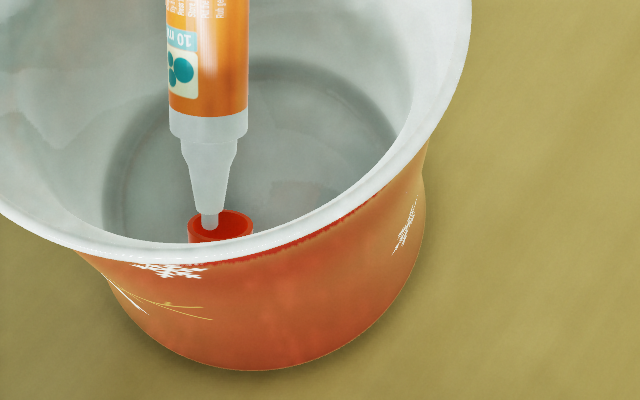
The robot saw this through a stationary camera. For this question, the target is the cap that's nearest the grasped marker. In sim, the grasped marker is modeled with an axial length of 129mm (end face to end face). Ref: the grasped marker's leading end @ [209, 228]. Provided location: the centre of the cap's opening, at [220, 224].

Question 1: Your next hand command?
Move the grasped marker 2.4 mm to the right. Then push it straight in.
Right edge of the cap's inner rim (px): [248, 224]
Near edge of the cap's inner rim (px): [220, 238]
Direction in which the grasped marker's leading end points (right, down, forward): [-0.06, 0.89, 0.46]
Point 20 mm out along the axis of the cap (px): [220, 145]
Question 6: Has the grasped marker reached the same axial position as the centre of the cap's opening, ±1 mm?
Yes
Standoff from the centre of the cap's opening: 0.1 mm
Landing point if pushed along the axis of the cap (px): [209, 228]
